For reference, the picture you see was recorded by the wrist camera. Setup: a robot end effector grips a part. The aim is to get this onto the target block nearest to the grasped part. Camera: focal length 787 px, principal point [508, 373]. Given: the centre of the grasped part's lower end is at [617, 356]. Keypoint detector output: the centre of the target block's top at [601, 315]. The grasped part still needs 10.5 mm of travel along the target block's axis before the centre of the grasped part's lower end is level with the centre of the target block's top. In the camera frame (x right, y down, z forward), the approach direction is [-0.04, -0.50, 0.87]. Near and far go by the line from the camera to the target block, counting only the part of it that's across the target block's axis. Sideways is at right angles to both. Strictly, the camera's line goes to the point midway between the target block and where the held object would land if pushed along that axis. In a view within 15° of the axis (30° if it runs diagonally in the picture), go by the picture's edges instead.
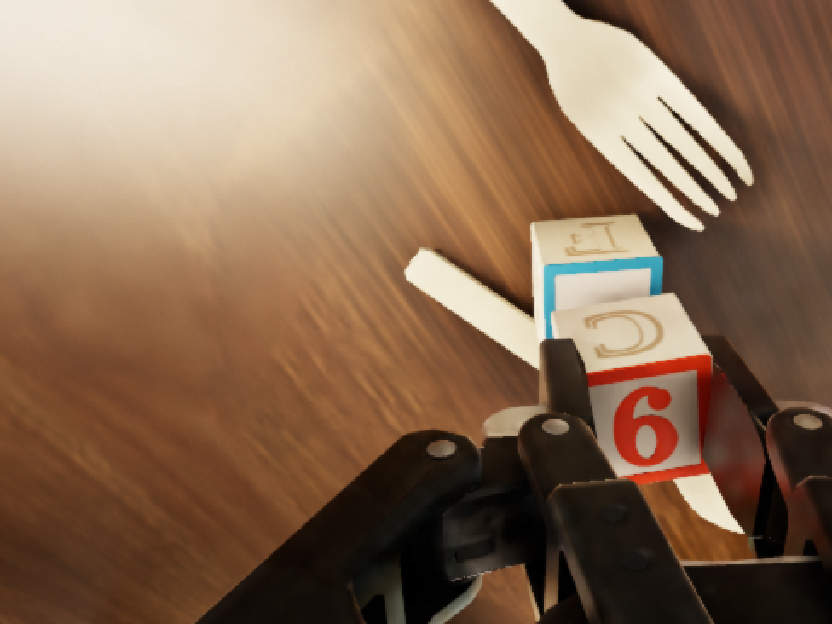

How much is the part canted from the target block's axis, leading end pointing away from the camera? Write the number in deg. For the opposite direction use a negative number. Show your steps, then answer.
If it were straight, the part would be seen about 30° from end-on
It's seen about 31° from end-on
Its back end leans 31 - 30 = 1° farther from the camera, so its leading end points closer to the camera
Answer: -1
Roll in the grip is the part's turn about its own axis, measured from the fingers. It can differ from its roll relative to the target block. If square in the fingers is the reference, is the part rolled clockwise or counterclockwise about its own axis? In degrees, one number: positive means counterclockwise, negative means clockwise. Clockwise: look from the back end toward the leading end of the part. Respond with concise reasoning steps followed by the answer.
Across its leading end, its midline runs from [557, 365] to [677, 347]
Square in the fingers, that would run from [557, 357] to [677, 355]
So it's rolled about 9° counterclockwise
Answer: 9
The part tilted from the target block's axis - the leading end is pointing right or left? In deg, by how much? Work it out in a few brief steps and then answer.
Leading end at [617, 356]
30 mm back along its center line: [639, 427]
If it were straight, that would be at [641, 427]
The difference has a component of 2.1 px left
At about 4.95 px/mm, that's 2.1 / 4.95 = 0.4 mm
Its back end leans asin(0.4 / 30) = 1° that way, so its leading end points right
Answer: Right, 1°
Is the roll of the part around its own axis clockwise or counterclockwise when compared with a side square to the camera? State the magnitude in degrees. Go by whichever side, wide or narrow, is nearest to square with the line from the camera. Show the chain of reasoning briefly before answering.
Across its leading end, its midline runs from [557, 365] to [677, 347]
Square to the camera, that would run from [560, 374] to [676, 338]
So it's rolled about 10° clockwise
Answer: Clockwise, 10°
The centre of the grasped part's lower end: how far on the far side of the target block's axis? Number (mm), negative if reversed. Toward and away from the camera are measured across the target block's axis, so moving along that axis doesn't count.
6.4
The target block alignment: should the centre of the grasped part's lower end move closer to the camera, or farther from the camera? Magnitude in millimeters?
Closer, 6.4 mm
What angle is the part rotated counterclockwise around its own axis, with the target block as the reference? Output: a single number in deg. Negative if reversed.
5
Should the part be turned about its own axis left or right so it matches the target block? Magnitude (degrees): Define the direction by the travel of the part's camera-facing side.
Right, 5°
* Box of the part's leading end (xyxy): [549, 290, 680, 416]
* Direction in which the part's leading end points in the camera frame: [-0.03, -0.50, 0.86]
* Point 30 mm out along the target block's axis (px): [622, 376]
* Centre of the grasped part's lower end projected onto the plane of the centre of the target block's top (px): [610, 336]
